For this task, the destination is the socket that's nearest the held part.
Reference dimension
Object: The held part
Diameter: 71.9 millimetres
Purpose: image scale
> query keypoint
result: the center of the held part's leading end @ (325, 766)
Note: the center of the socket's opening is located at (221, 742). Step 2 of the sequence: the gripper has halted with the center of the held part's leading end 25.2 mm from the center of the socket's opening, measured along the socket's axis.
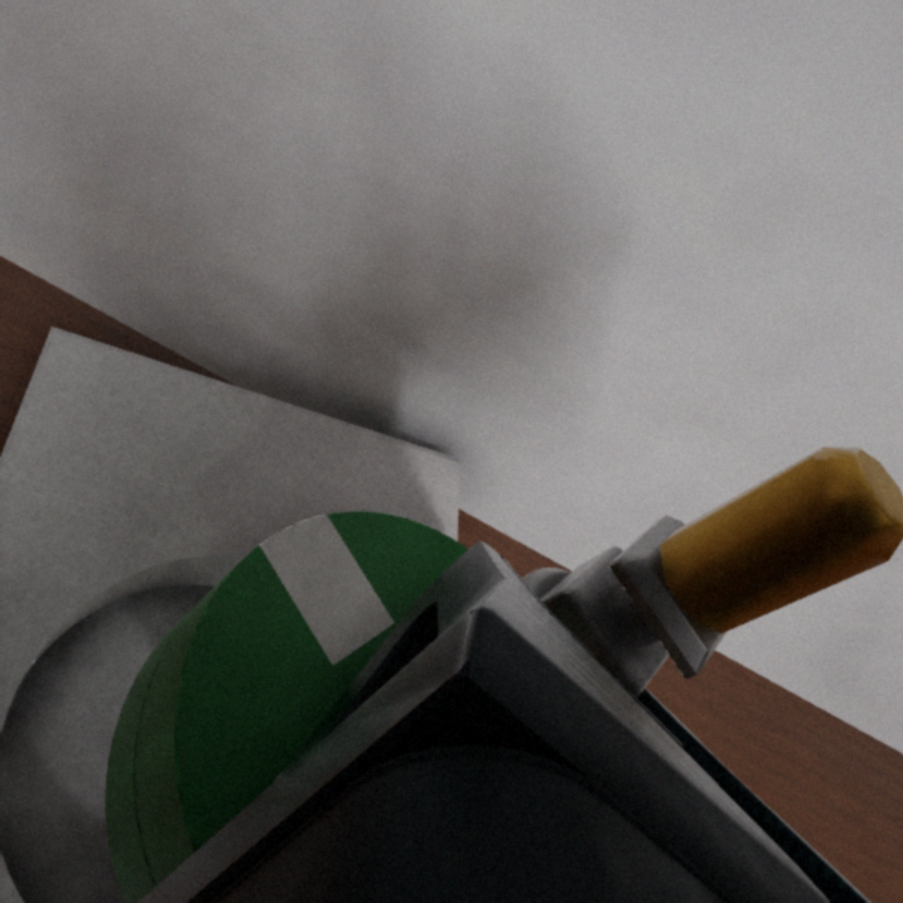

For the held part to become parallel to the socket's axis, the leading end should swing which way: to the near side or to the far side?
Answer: far side
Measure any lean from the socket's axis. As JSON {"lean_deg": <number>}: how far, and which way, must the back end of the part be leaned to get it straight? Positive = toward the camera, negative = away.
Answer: {"lean_deg": 7}
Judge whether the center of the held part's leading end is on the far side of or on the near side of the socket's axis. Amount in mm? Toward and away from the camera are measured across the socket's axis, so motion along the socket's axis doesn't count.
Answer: far side, 9 mm
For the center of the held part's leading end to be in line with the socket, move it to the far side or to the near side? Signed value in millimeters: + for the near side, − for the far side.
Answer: 9
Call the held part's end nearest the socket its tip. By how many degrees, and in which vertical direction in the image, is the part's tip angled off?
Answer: 6° down
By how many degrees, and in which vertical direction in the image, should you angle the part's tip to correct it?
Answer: 6° up
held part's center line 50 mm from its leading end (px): (504, 677)
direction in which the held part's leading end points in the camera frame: [-0.61, 0.52, 0.60]
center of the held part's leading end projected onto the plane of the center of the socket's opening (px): (273, 778)
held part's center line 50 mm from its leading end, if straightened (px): (484, 729)
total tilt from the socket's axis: 9°
